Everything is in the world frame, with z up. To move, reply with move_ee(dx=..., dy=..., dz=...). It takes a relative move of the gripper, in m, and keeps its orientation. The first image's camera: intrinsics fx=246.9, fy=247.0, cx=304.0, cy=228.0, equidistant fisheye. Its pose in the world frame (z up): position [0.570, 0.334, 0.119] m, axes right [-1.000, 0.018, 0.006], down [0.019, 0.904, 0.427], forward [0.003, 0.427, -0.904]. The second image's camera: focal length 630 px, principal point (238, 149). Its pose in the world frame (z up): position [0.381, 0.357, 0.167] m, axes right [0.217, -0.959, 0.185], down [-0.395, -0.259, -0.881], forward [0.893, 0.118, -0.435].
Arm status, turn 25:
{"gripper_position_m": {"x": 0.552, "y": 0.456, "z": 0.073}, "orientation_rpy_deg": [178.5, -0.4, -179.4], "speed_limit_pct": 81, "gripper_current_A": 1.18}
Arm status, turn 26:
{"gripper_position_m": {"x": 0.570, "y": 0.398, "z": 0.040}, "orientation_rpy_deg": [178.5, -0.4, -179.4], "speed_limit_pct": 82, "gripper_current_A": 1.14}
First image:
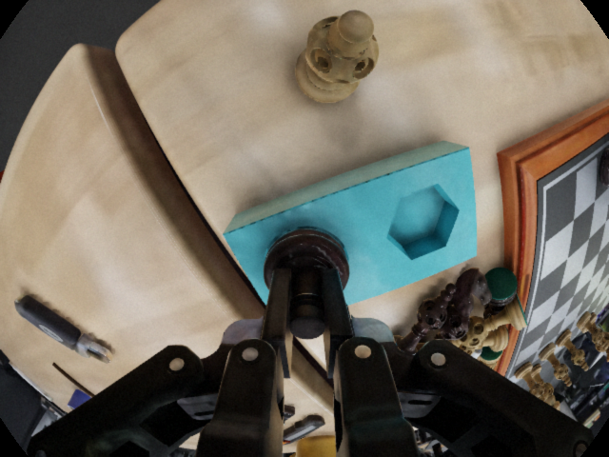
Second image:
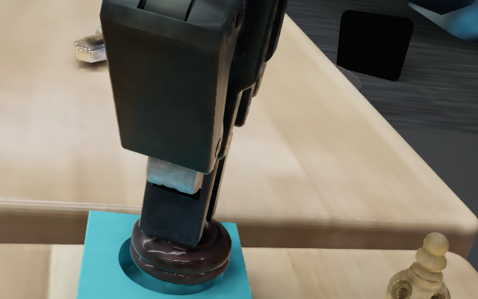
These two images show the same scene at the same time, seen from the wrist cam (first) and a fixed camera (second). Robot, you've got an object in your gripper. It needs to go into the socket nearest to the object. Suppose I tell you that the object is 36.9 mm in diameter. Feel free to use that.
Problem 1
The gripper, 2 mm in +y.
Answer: move_ee(dx=0.000, dy=0.002, dz=0.000)
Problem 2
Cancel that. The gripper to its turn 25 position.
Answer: move_ee(dx=-0.018, dy=0.058, dz=0.033)
